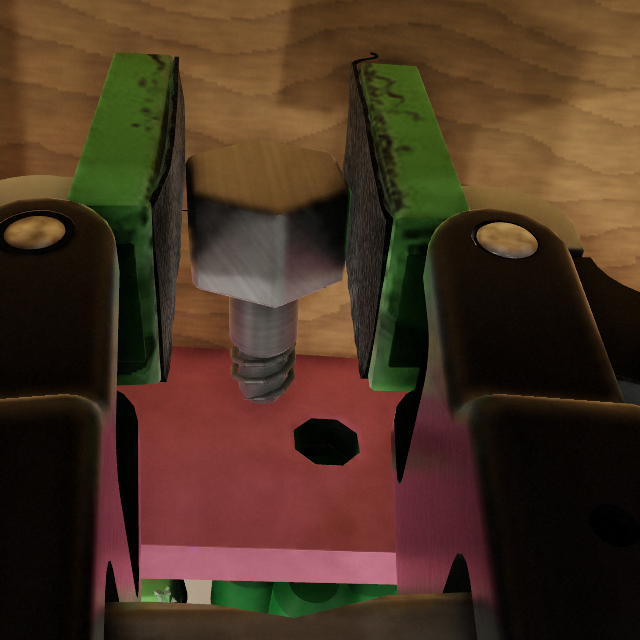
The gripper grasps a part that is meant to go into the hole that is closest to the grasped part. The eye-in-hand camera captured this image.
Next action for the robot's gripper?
Swing the part's rear end 5 degrees to the right, pivoting on its leading end. Move the part 12 mm to the right and 9 mm away from the viewer. Then slide it straight in.
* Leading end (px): (262, 394)
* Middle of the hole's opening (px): (327, 437)
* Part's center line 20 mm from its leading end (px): (264, 284)
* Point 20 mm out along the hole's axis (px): (345, 347)
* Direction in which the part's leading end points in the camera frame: [-0.06, 0.82, 0.57]
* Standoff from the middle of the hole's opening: 15 mm
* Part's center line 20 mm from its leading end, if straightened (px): (276, 285)
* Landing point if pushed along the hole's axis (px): (253, 463)
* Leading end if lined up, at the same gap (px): (340, 371)
